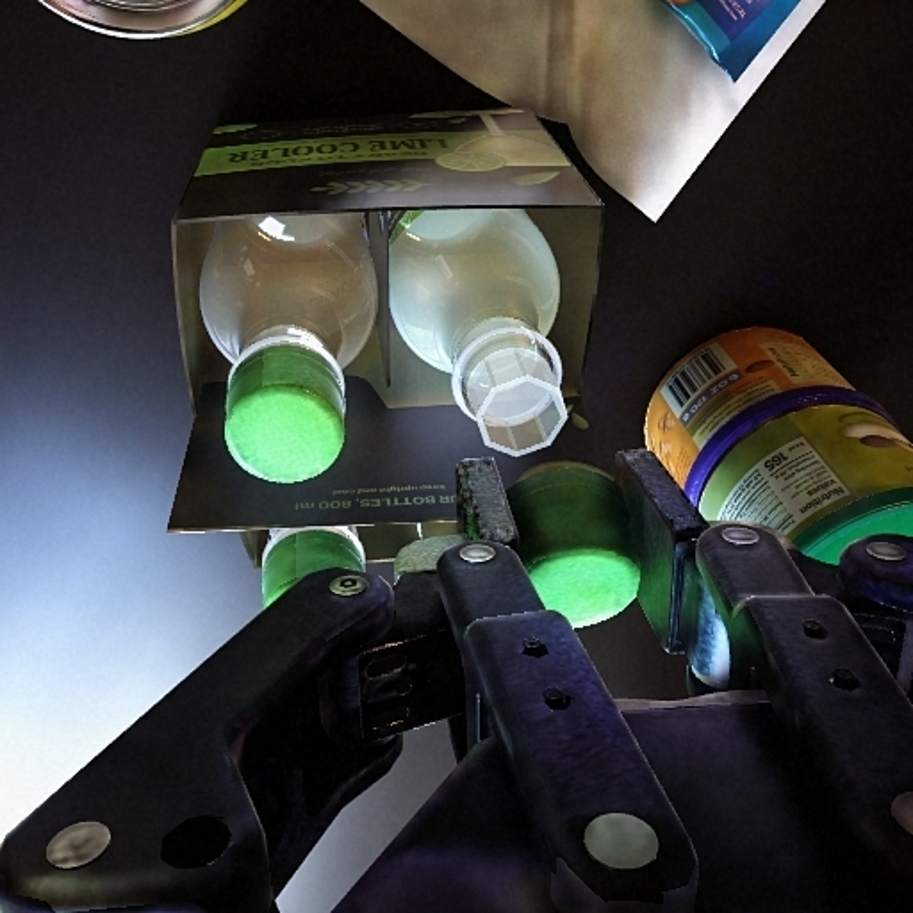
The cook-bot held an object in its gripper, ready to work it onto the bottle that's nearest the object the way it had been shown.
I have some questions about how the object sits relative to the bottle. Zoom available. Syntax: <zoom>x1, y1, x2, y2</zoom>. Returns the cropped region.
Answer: <zoom>390, 340, 710, 660</zoom>
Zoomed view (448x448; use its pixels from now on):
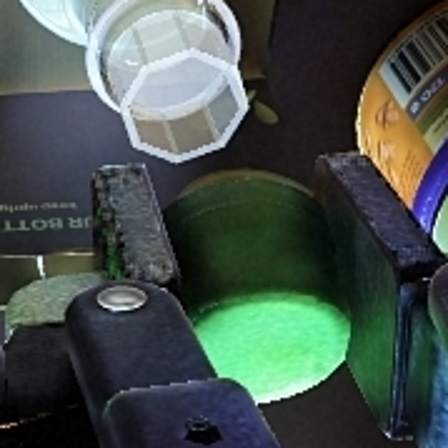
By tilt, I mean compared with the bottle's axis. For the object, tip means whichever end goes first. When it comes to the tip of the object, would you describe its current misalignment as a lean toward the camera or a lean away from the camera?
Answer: Toward
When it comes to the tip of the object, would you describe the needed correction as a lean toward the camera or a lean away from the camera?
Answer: Away
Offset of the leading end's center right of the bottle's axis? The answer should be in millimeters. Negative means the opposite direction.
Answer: -0.2
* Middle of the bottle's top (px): (184, 106)
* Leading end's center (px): (234, 244)
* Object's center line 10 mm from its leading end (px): (246, 304)
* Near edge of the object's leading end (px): (209, 184)
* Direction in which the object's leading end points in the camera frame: [-0.08, -0.72, 0.69]
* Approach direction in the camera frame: [-0.13, -0.55, 0.83]
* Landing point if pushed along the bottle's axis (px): (182, 105)
